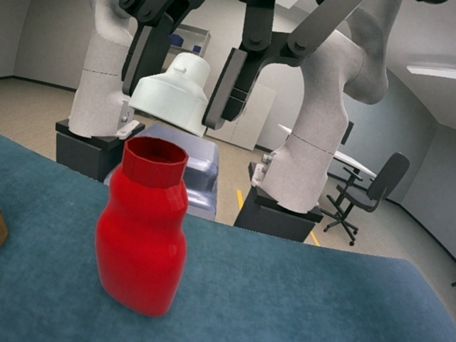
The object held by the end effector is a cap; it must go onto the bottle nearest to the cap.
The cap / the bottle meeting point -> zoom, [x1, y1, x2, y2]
[80, 30, 270, 220]
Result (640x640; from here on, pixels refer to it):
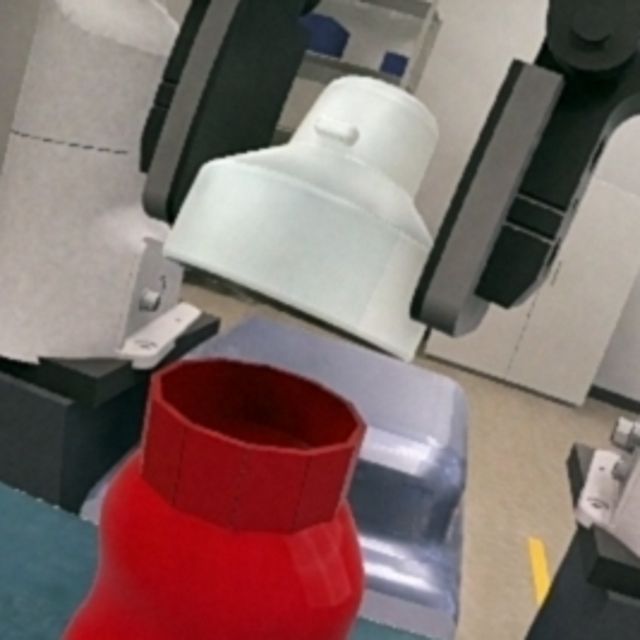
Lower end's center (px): (285, 308)
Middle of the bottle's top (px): (259, 400)
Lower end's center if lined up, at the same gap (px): (283, 307)
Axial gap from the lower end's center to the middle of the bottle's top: 15 mm
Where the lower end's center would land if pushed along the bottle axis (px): (261, 401)
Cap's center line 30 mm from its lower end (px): (370, 135)
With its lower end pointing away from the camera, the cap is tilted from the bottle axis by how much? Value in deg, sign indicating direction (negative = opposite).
-16.0
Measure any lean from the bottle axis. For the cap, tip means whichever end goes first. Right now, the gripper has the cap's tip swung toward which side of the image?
Left
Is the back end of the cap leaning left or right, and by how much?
Right, 9.0°
